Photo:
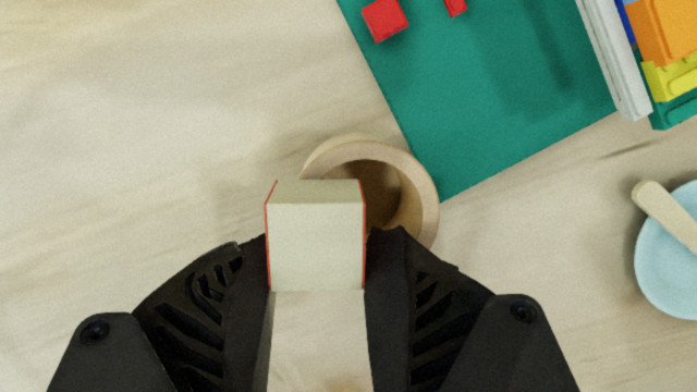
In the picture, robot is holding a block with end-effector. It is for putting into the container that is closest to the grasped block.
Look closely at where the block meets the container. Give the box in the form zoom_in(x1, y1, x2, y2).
zoom_in(150, 62, 480, 392)
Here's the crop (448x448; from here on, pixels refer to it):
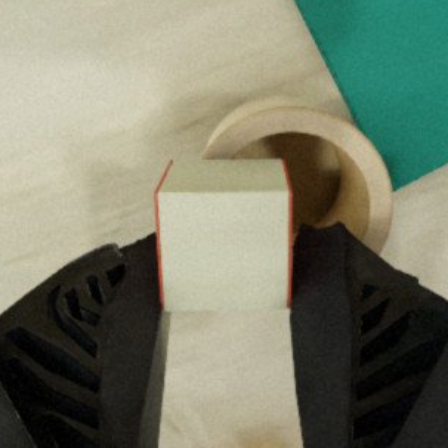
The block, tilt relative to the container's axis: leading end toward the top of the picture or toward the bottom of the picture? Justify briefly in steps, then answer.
Leading end at (228, 210)
20 mm back along its center line: (226, 238)
If it were straight, that would be at (226, 231)
The difference has a component of 7.2 px toward the bottom of the picture
At about 4.01 px/mm, that's 7.2 / 4.01 = 1.8 mm
Its tail end leans asin(1.8 / 20) = 5° that way, so its leading end points toward the top of the picture
Final answer: up
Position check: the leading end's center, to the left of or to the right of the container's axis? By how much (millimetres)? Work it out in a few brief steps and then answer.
Leading end at (228, 210), container at (291, 210)
Gap along the axis ≈ 3.1 mm
Pushed straight in, it lands at (229, 207)
Its miss has a component of 62.4 px left
Scale that way ≈ 3.57 px/mm
Offset = 62.4 / 3.57 = 17.5 mm
Final answer: 17.5 mm left
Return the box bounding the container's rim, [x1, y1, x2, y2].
[212, 132, 369, 285]
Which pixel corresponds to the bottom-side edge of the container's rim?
(290, 285)
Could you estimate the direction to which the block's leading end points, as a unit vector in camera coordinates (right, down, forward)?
[-0.04, -0.29, 0.96]
